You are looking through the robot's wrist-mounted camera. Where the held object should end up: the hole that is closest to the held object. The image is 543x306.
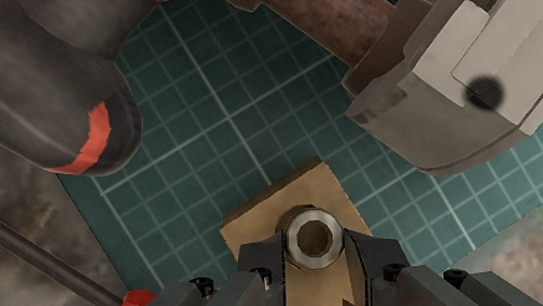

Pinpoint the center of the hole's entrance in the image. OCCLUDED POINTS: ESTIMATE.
[303, 235]
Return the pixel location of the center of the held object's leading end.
[312, 238]
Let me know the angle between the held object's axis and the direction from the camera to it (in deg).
3
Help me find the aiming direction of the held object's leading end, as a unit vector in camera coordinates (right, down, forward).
[-0.01, 0.31, 0.95]
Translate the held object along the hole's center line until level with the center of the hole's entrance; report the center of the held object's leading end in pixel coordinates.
[313, 238]
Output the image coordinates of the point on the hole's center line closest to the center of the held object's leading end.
[303, 235]
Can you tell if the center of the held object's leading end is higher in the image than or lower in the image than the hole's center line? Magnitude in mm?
0.9 mm lower
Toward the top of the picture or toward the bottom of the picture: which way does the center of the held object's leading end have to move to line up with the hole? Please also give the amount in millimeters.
0.9 mm up
